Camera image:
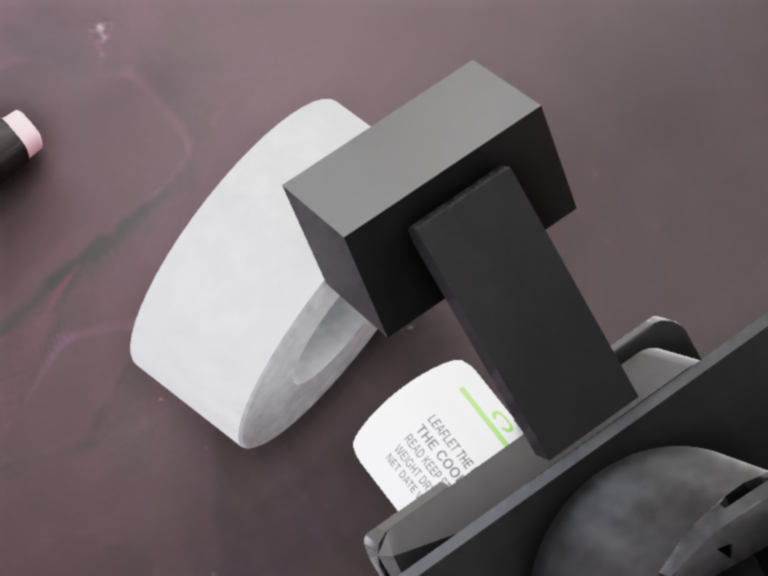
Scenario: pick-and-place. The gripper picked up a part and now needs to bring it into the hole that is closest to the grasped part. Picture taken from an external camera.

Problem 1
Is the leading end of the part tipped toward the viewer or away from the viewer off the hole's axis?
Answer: Away

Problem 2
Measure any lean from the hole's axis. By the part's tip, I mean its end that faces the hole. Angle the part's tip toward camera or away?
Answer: toward

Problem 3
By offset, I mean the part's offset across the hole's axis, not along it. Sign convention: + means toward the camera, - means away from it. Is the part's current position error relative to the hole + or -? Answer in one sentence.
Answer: The error is +.

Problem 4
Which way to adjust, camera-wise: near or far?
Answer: Far.
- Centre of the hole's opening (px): (346, 316)
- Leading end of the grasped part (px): (407, 402)
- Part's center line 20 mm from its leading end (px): (460, 470)
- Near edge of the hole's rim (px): (332, 304)
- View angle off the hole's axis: 78°
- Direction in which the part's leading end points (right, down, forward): [-0.60, -0.75, 0.29]
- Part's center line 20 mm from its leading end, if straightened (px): (477, 456)
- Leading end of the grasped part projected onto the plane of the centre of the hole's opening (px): (323, 338)
